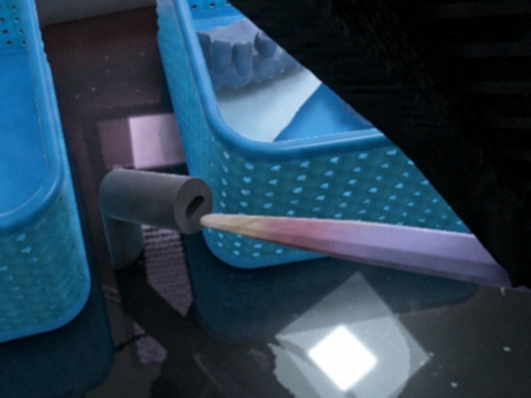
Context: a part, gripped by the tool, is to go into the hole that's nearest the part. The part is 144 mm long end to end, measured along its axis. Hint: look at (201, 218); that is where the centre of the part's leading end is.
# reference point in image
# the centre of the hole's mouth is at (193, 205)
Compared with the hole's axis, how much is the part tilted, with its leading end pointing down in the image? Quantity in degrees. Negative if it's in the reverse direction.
1

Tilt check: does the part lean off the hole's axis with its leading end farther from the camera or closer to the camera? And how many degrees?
1° farther

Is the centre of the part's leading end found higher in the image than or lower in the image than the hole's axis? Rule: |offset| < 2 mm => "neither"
lower

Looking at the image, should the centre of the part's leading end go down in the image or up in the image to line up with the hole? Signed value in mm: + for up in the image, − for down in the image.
2.9
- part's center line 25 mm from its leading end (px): (284, 230)
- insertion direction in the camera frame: [-0.71, -0.13, 0.69]
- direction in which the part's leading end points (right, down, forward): [-0.70, -0.10, 0.71]
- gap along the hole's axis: 2.7 mm
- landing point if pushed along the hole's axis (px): (194, 217)
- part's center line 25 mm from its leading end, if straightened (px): (285, 233)
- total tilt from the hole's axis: 2°
